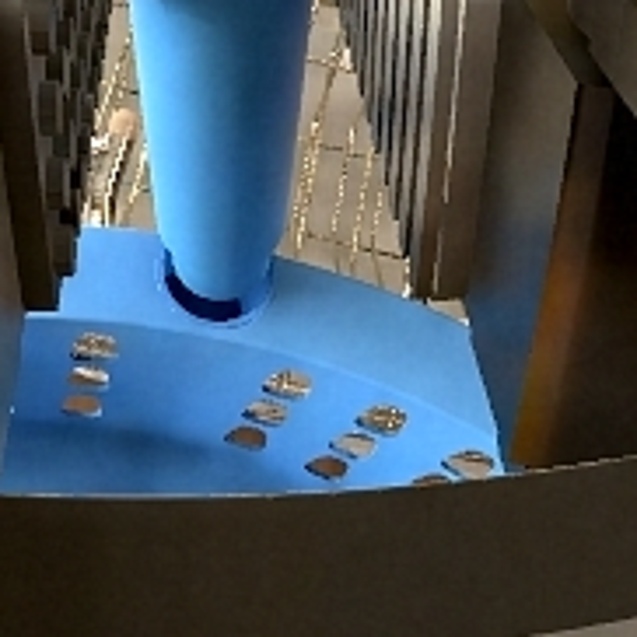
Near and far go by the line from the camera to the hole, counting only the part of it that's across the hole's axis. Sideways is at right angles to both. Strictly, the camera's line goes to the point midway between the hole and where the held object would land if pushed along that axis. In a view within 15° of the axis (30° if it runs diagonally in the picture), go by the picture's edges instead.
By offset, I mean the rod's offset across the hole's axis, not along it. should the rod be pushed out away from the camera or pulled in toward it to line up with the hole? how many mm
pulled in toward the camera, 1.8 mm
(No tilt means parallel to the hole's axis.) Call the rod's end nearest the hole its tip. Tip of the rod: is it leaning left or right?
Right.
